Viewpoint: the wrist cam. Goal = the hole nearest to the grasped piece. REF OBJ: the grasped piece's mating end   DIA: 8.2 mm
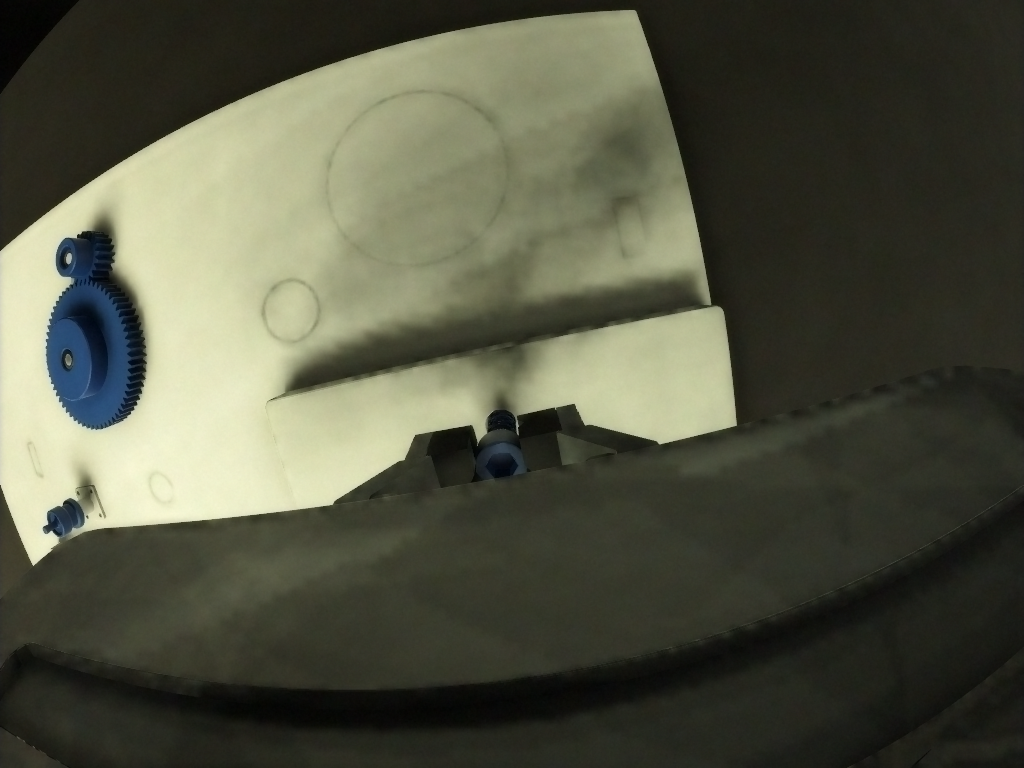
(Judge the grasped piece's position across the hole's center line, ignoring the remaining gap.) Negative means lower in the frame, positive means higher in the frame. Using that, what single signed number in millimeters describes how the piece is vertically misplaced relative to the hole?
+1.7 mm

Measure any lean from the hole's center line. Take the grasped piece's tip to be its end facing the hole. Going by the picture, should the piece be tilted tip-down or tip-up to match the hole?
tip-down

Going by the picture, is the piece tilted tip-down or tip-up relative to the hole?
tip-up
